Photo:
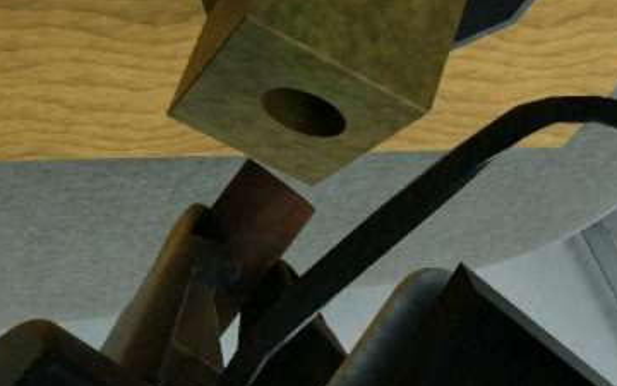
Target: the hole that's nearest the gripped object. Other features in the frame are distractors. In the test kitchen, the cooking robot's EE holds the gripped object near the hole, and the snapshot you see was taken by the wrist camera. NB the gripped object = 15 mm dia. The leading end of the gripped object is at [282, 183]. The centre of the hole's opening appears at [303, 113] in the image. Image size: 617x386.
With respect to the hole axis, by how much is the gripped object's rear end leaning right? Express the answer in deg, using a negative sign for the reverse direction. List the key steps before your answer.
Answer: Leading end at [282, 183]
10 mm back along its center line: [247, 230]
If it were straight, that would be at [263, 235]
The difference has a component of 16.9 px left
At about 5.84 px/mm, that's 16.9 / 5.84 = 2.9 mm
Its rear end leans asin(2.9 / 10) = 17° that way, so its leading end points right
So: -17

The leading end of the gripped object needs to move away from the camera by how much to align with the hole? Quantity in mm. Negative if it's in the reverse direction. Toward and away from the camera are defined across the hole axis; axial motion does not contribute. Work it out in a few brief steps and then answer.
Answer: Leading end at [282, 183], hole at [303, 113]
Gap along the axis ≈ 16.6 mm
Pushed straight in, it lands at [312, 102]
Its miss has a component of 13.5 px closer to the camera
Scale that way ≈ 2.52 px/mm
Offset = 13.5 / 2.52 = 5.4 mm
So: 5.4

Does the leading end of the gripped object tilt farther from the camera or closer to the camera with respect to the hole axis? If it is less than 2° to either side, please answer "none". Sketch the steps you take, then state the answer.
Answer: If it were straight, the gripped object would be seen about 68° from end-on
It's seen about 88° from end-on
Its rear end leans 88 - 68 = 20° farther from the camera, so its leading end points closer to the camera
So: Closer

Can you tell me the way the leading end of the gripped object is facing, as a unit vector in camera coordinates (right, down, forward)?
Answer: [0.60, -0.80, -0.04]

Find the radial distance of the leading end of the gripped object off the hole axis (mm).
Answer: 5.4
